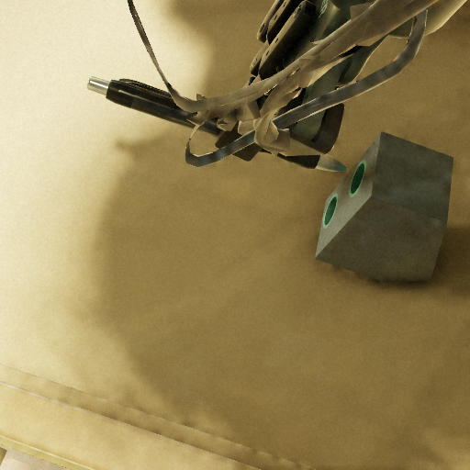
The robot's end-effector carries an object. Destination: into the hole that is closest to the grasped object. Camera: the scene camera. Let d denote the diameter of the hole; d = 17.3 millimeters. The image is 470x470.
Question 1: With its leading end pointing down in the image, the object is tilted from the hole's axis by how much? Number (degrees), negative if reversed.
-1
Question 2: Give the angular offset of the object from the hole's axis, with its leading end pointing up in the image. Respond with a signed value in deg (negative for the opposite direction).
1
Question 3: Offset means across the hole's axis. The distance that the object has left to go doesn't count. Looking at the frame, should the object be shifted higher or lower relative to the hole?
Lower
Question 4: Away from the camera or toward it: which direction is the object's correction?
Toward the camera.
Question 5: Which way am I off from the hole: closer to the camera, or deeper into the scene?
Deeper into the scene.
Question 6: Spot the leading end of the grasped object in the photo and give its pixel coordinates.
(346, 169)
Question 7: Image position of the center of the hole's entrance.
(357, 178)
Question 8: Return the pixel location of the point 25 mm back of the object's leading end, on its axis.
(303, 154)
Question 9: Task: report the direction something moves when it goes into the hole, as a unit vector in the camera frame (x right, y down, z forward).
[0.94, 0.31, 0.14]
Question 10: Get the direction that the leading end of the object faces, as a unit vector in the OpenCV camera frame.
[0.94, 0.30, 0.14]
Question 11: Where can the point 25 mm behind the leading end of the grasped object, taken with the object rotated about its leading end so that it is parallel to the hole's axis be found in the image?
(303, 154)
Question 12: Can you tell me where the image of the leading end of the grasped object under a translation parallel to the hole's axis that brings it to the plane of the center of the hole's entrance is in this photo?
(356, 172)
